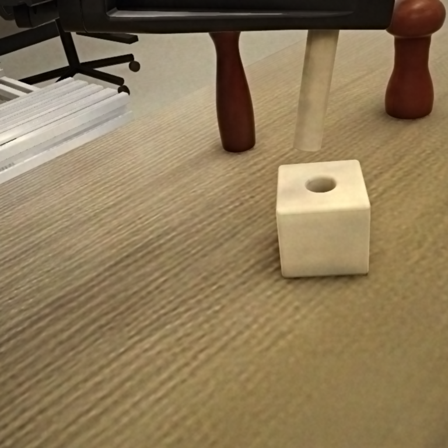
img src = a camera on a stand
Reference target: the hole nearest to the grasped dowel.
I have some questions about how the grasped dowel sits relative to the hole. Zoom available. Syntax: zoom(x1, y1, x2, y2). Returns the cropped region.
zoom(180, 10, 390, 220)
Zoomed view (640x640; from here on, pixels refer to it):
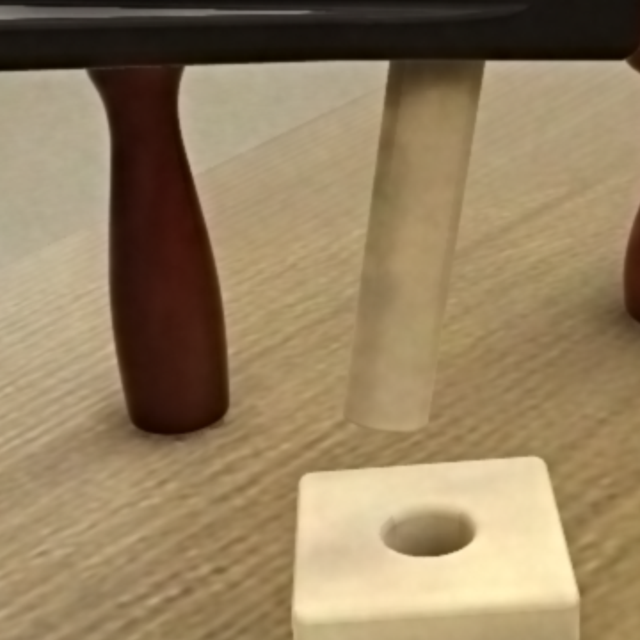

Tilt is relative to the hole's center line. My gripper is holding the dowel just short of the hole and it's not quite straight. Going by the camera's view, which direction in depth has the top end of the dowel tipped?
Away from the camera

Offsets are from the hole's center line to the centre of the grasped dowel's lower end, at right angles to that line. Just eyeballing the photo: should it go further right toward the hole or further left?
It should go further right.

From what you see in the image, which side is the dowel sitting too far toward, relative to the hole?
The left
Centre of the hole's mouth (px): (427, 527)
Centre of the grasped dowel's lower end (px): (384, 419)
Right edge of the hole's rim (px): (476, 525)
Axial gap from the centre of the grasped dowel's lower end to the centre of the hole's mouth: 13.5 mm
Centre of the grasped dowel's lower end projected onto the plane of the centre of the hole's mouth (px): (390, 529)
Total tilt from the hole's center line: 14 degrees
